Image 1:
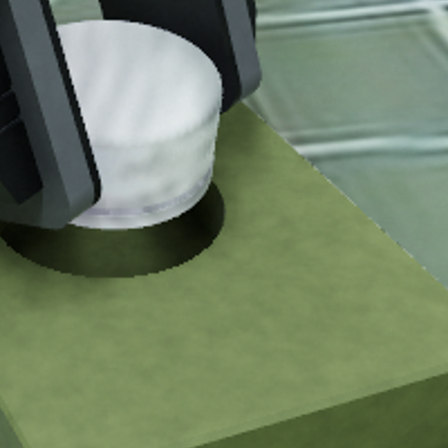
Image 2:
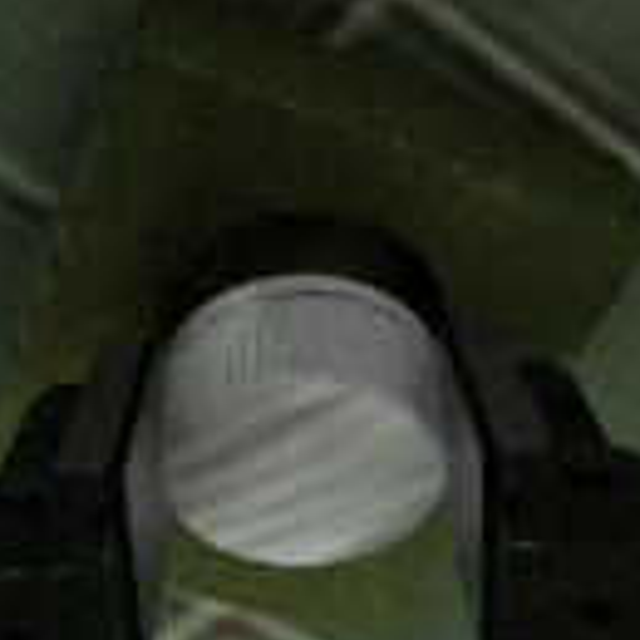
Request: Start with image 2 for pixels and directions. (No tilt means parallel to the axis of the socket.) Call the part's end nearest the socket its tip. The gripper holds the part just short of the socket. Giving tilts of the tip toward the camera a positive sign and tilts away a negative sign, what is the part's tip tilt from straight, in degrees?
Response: +5.0°
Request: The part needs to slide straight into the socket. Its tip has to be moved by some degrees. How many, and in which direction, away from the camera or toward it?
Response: 5.0 degrees, away from the camera.
